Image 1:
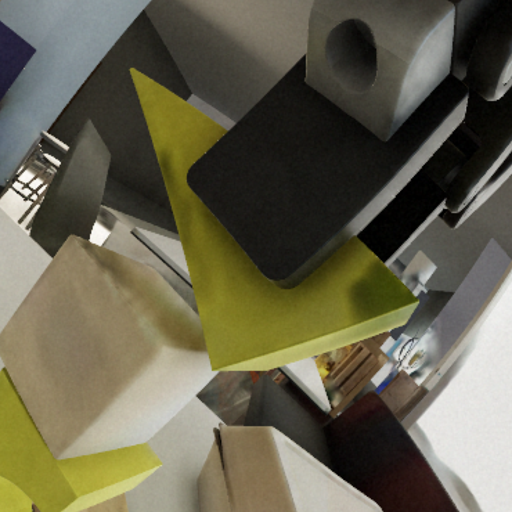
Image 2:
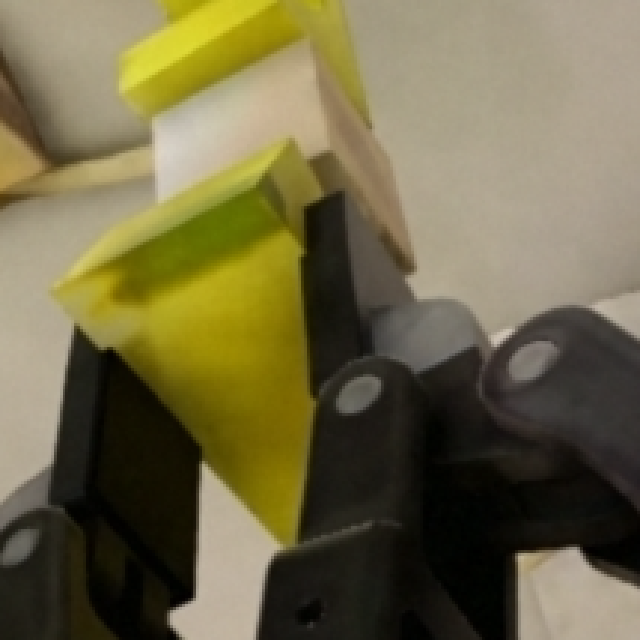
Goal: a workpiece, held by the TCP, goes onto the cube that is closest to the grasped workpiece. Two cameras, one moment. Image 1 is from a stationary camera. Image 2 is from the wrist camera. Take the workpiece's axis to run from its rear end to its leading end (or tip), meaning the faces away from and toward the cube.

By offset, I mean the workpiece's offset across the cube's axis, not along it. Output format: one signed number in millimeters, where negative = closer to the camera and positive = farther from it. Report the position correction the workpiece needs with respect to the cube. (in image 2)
-6.7

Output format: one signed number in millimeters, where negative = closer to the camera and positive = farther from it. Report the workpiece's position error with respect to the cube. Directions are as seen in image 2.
6.7

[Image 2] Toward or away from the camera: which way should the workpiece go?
Toward the camera

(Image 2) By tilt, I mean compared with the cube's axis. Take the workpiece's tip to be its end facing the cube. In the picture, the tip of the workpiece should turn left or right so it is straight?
left

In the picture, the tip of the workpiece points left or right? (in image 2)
right

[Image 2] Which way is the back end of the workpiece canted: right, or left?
It's canted left.

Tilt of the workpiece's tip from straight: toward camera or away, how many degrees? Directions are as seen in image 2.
Away, 27.3°

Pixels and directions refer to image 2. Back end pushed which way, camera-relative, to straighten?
Away from the camera.

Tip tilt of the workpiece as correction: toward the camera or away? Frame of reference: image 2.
As correction, the tip should be tilted 27.3° toward the camera.
